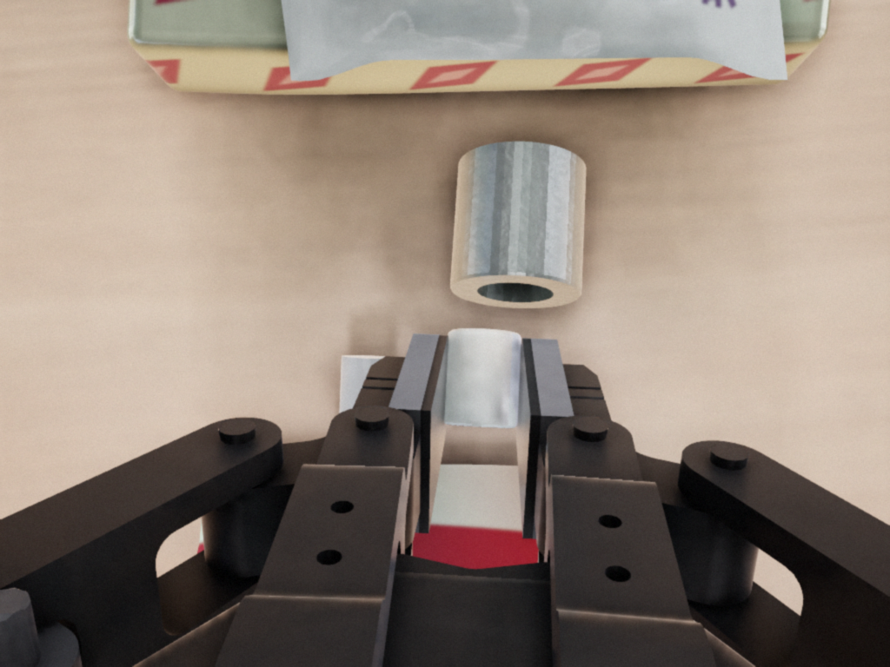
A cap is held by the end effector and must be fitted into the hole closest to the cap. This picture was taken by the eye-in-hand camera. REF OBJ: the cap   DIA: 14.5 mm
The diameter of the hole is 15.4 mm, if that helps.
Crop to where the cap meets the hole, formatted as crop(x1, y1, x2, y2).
crop(380, 250, 600, 470)
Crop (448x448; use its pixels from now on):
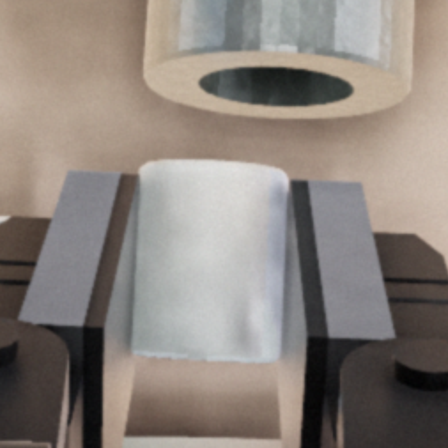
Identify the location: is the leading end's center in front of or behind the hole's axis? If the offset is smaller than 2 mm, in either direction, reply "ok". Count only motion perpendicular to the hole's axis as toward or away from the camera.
in front
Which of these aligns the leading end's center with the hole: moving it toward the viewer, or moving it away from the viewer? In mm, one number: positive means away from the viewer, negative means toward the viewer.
3.0
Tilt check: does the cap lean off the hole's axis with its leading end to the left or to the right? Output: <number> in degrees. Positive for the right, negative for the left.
0
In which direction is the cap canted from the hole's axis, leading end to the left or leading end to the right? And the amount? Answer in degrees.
0°
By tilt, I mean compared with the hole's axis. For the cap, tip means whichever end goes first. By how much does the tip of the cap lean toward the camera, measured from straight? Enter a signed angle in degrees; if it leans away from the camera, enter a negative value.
6°
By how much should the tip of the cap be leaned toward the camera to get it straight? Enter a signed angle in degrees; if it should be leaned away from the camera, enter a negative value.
-6°
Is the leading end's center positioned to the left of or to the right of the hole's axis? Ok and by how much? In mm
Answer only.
left, 5.6 mm
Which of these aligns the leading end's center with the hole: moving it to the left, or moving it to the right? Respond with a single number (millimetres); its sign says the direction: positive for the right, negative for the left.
5.6
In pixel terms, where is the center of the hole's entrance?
(275, 87)
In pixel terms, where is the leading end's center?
(213, 166)
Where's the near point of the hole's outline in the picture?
(278, 66)
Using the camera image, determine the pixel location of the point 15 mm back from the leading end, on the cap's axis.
(206, 321)
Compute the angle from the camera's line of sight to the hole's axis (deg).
75°
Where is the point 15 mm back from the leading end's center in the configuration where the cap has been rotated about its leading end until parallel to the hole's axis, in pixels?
(204, 320)
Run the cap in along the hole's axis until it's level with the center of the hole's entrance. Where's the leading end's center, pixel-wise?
(219, 76)
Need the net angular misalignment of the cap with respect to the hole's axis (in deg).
6°
